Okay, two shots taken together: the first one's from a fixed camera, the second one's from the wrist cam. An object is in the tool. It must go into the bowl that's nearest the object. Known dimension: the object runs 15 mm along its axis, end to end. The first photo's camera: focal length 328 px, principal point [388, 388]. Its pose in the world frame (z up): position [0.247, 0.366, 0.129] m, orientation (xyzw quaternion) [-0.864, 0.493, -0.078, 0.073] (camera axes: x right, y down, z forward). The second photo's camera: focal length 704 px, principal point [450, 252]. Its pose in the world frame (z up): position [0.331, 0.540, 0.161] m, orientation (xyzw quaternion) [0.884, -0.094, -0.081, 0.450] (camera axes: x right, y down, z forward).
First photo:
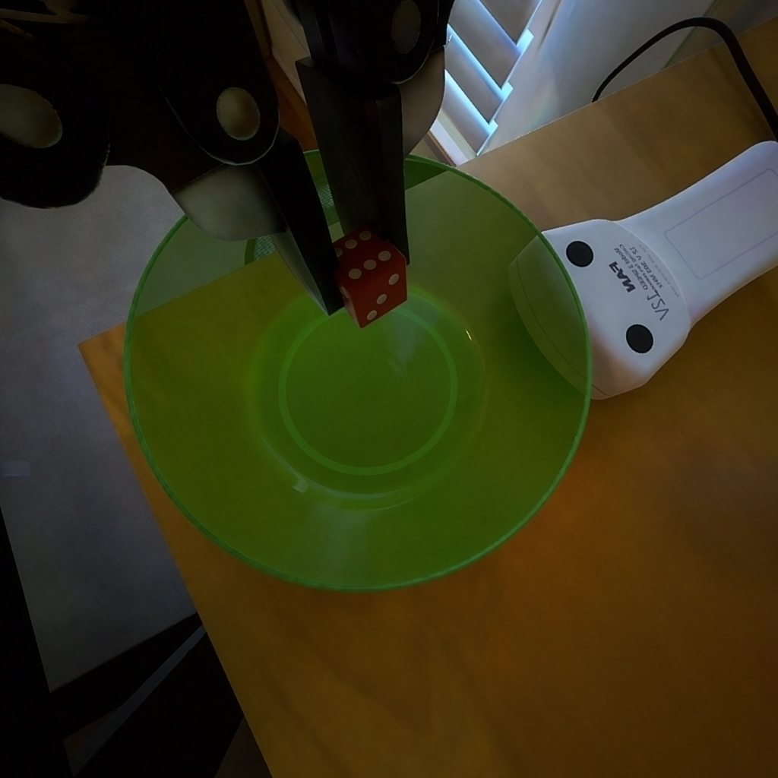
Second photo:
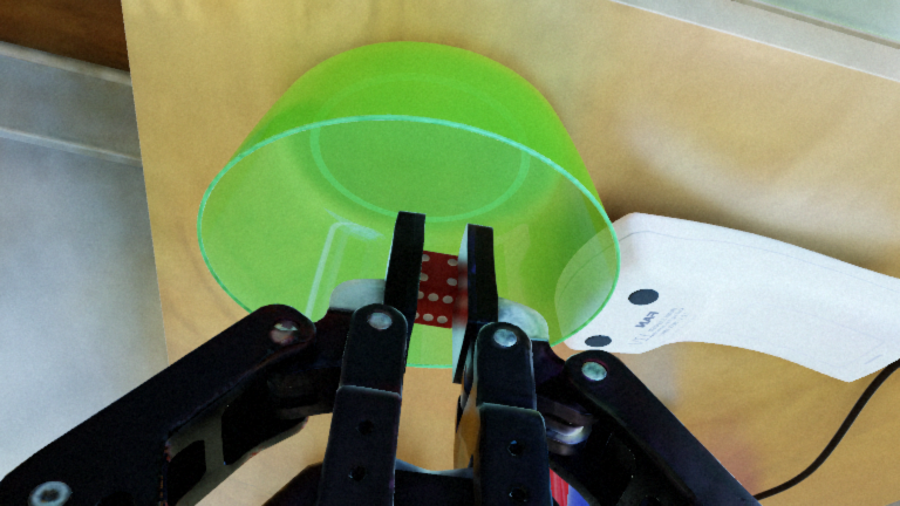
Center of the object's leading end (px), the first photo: [369, 296]
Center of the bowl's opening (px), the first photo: [366, 336]
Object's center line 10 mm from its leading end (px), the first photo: [363, 268]
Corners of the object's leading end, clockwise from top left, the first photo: [331, 293], [376, 265], [409, 300], [361, 331]
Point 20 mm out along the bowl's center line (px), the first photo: [366, 300]
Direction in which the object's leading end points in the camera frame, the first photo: [0.08, 0.38, 0.92]
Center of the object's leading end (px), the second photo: [432, 270]
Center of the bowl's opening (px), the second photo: [409, 272]
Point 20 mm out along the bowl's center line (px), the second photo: [402, 333]
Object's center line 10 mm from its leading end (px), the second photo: [431, 295]
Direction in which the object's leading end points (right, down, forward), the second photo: [0.02, -0.65, 0.76]
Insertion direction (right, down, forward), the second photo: [0.06, -0.81, 0.58]
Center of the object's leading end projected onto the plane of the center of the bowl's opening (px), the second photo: [433, 260]
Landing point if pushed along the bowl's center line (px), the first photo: [369, 302]
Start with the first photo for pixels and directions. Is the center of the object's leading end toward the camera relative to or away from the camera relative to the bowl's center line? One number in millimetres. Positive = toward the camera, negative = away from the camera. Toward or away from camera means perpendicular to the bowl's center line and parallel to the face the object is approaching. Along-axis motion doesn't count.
-9.5
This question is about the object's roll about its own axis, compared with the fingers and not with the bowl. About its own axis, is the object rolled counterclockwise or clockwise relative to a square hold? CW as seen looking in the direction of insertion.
Clockwise
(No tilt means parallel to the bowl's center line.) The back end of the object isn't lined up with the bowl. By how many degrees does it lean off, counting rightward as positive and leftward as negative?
-8.2°
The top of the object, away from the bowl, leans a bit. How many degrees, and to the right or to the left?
8.2° to the left
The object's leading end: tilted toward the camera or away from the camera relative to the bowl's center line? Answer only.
Toward
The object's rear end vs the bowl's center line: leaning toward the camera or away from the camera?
Away
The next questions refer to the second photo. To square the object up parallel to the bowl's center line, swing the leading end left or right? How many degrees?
0.8° right
